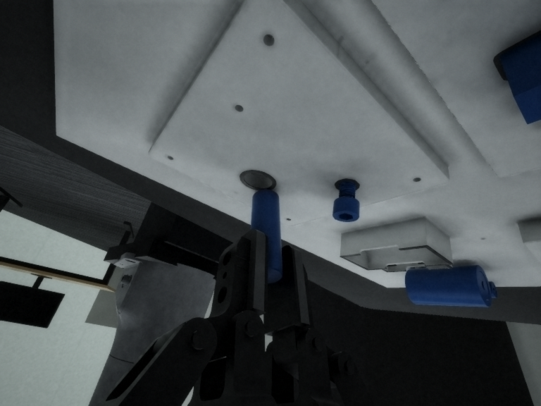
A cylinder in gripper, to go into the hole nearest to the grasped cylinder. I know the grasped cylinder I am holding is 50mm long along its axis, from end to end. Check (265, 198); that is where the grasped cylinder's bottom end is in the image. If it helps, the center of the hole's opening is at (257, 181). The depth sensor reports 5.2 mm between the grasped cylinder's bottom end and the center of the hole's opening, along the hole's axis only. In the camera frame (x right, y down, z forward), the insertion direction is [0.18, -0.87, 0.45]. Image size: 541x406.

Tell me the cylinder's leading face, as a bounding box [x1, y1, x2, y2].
[252, 188, 279, 207]

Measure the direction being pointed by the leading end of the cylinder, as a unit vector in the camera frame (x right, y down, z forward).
[-0.02, -0.73, 0.68]

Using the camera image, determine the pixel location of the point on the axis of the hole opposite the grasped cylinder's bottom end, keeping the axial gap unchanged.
(256, 188)

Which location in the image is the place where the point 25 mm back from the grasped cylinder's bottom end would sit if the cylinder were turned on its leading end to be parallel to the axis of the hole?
(257, 237)

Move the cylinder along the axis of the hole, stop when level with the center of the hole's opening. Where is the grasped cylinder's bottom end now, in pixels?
(267, 190)

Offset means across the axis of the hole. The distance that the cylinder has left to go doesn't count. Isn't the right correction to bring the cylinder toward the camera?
Yes

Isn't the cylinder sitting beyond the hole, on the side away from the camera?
Yes

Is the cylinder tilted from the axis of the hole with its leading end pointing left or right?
left

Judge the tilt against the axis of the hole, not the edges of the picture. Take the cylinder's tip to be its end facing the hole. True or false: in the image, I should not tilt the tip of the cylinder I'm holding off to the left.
True

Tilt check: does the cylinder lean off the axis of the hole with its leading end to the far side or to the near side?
far side

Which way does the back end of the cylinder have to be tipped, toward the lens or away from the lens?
Away from the lens
